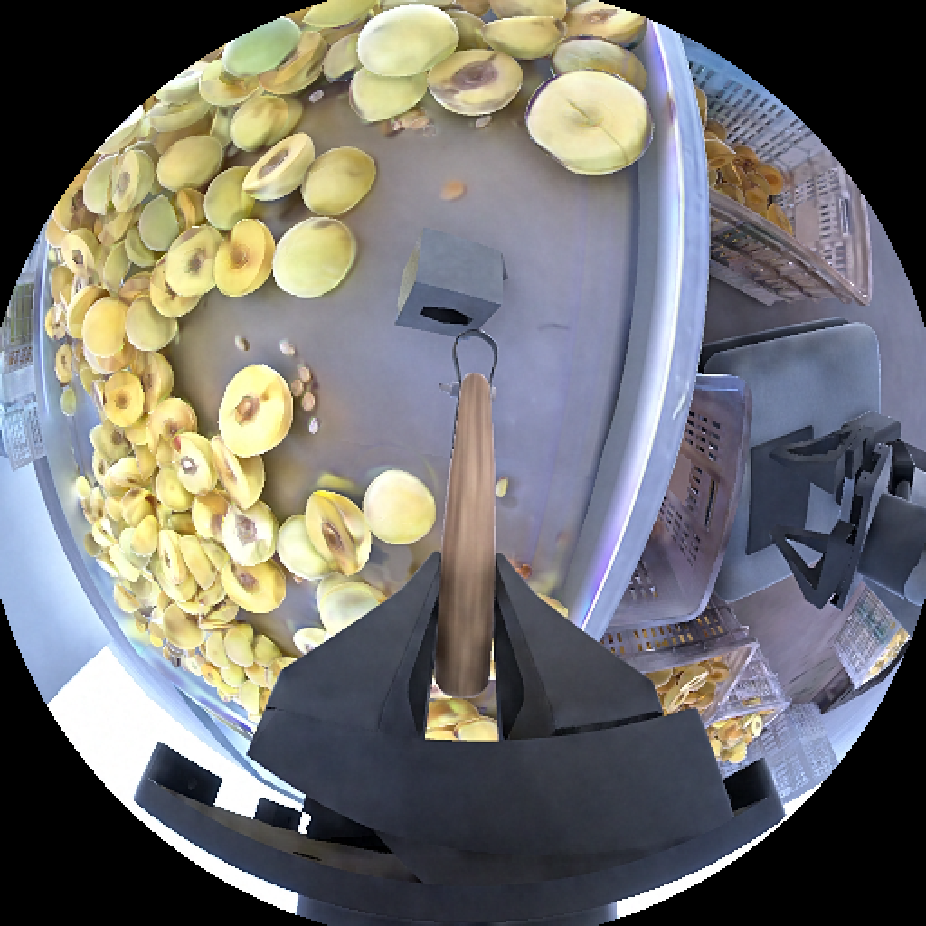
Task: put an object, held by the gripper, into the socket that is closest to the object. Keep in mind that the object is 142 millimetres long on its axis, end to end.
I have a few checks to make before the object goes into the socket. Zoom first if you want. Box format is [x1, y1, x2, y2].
[390, 280, 610, 500]
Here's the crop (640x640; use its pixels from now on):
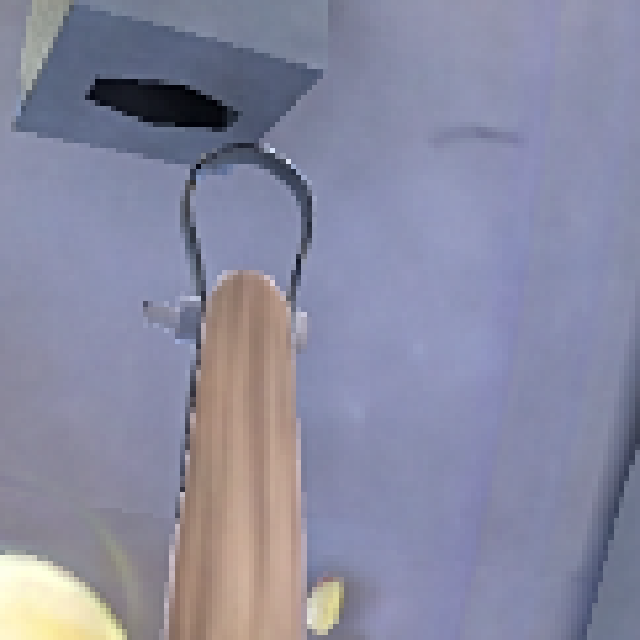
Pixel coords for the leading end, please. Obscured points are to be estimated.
[250, 151]
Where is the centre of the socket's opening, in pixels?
[163, 104]
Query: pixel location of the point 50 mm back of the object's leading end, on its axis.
[239, 466]
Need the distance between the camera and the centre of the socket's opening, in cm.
15.2 cm
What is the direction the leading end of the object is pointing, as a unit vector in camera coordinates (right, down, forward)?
[0.04, -0.96, 0.27]
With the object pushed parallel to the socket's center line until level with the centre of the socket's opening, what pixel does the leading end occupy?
[251, 106]
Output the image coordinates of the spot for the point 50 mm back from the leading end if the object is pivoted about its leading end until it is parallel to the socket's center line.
[242, 480]
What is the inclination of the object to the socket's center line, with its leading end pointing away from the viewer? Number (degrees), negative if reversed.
8
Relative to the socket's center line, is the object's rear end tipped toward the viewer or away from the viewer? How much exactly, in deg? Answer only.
Toward, 8 deg
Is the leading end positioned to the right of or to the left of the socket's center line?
Right
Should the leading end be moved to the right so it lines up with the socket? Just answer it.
No
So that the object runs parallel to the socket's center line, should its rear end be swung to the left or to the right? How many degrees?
Right, 1 deg
